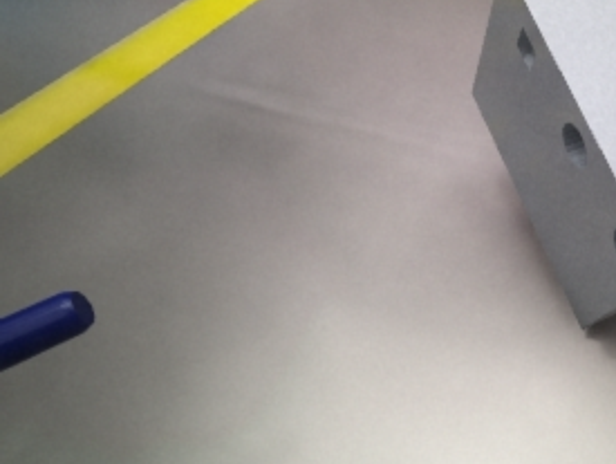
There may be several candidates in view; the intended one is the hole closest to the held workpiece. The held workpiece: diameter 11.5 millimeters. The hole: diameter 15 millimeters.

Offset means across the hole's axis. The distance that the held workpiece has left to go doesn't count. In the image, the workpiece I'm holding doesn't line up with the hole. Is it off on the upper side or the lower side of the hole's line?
upper
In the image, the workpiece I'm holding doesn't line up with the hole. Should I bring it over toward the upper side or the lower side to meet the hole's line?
lower
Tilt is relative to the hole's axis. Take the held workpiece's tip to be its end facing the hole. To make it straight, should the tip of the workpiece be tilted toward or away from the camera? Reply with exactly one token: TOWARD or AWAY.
AWAY
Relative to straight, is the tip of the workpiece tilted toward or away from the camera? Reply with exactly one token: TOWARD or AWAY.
TOWARD
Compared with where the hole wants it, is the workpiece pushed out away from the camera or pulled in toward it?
Pushed out
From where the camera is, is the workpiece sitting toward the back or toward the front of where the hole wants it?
back
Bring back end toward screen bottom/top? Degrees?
Toward screen top, 6°
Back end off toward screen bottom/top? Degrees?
Toward screen bottom, 6°
